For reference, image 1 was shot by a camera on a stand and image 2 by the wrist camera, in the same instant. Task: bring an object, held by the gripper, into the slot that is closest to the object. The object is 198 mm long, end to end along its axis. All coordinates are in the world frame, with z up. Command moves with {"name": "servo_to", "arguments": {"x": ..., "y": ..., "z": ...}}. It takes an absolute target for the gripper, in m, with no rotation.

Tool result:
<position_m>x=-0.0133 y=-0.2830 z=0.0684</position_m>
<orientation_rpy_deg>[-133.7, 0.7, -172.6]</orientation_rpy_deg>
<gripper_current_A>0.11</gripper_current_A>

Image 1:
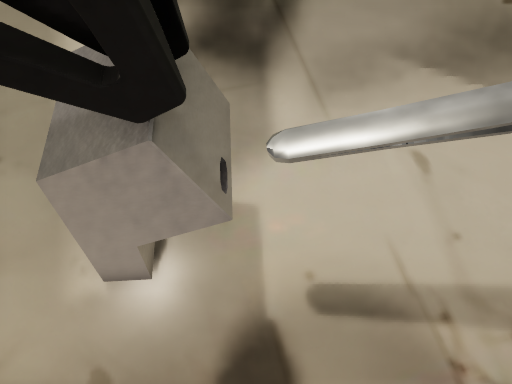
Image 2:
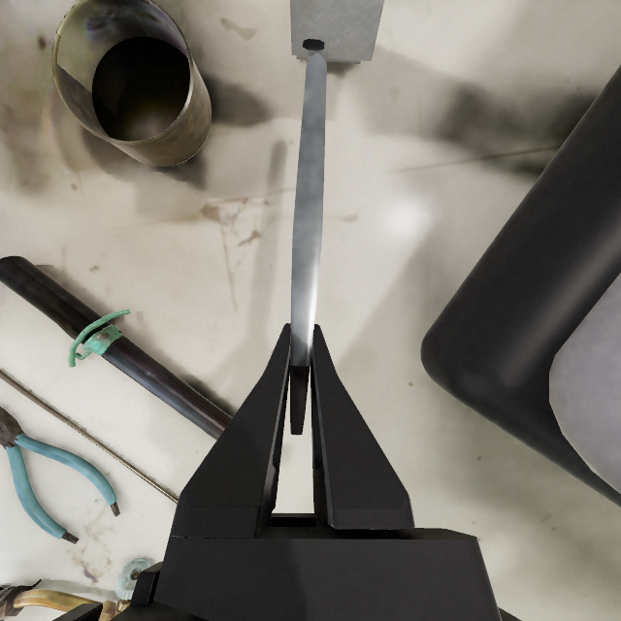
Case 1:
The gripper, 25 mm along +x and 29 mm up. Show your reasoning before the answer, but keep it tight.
Now at x=-0.0133 y=-0.2830 z=0.0684
Move by x=0.0250 y=0.0000 z=0.0290
x: -0.0133 + 0.0250 = 0.0117
y: -0.2830 + 0.0000 = -0.2830
z: 0.0684 + 0.0290 = 0.0974
Answer: {"name": "servo_to", "arguments": {"x": 0.0117, "y": -0.2830, "z": 0.0974}}
